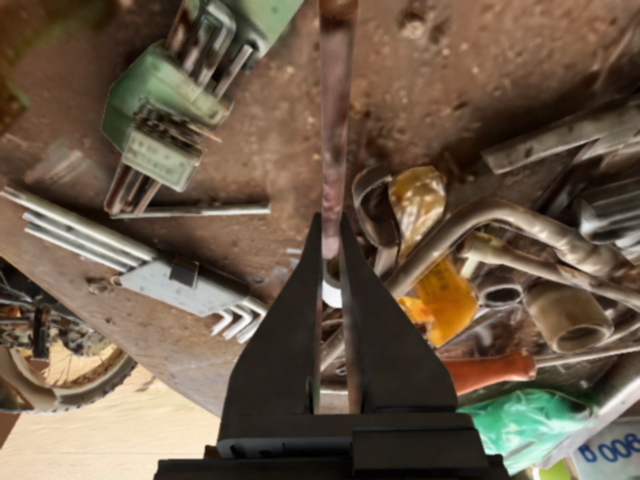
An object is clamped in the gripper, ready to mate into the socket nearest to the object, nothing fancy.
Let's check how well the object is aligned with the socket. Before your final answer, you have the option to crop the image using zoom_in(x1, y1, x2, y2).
zoom_in(270, 200, 370, 300)
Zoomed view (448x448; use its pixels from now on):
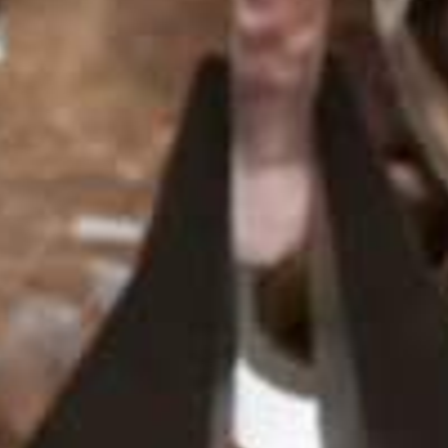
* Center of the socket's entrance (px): (326,299)
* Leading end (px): (267,239)
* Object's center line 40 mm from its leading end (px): (273,52)
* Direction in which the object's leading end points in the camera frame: [0.01, 0.42, 0.91]
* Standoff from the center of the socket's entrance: 4.8 mm
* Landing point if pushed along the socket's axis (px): (266,253)
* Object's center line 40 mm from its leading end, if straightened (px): (273,83)
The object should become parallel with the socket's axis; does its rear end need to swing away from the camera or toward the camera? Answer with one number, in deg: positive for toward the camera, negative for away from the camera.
4
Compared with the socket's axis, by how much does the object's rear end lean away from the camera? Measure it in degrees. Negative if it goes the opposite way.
4
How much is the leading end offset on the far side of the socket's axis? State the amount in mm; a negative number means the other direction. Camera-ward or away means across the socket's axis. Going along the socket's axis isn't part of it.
4.5
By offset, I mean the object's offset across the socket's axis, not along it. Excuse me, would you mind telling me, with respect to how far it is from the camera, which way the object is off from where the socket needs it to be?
Too far from the camera
